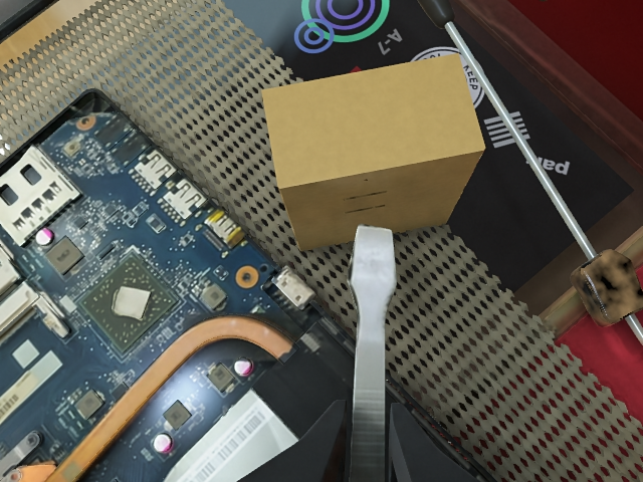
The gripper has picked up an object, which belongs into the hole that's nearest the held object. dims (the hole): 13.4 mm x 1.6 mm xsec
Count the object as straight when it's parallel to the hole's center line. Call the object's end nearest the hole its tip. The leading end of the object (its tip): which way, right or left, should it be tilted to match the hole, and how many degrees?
Left, 13°

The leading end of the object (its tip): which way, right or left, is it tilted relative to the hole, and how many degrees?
Right, 13°

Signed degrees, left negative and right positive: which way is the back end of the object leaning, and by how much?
-13°

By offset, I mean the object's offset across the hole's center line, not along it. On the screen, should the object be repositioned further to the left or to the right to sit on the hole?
It should be repositioned further to the left.

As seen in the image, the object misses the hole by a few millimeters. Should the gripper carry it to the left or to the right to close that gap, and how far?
To the left, 0.8 mm

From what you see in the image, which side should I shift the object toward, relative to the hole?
The left

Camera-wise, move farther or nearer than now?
Farther
